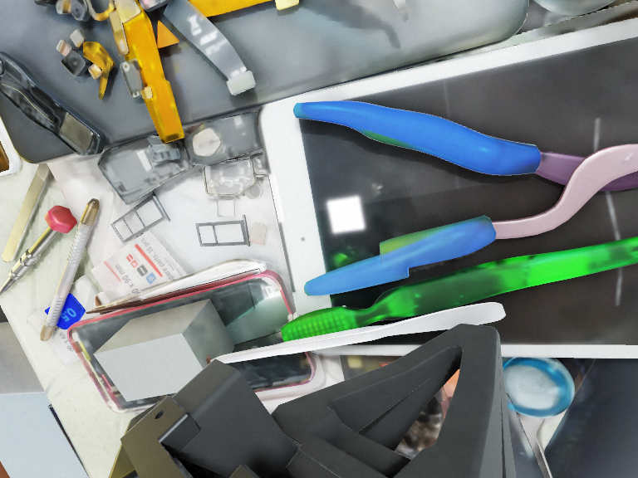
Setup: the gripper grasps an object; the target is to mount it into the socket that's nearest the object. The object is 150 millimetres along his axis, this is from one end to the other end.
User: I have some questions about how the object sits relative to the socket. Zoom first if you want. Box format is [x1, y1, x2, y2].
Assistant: [170, 320, 270, 420]
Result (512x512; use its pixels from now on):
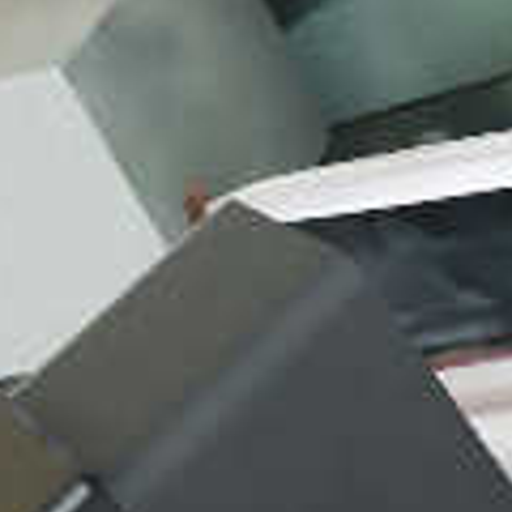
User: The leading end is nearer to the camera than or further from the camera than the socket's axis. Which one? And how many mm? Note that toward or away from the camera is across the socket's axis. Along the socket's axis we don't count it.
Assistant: nearer, 2.7 mm
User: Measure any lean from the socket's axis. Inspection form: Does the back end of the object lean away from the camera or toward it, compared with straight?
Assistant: The back end leans 11° toward the camera.
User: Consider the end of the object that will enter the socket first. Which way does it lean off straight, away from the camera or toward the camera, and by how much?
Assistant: Away from the camera, 11°
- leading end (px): (206,212)
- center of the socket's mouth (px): (205,216)
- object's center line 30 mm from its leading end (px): (417,174)
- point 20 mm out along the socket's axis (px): (363,184)
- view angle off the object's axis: 43 deg
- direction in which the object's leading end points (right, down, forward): [-0.84, 0.28, 0.46]
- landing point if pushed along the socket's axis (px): (189,216)
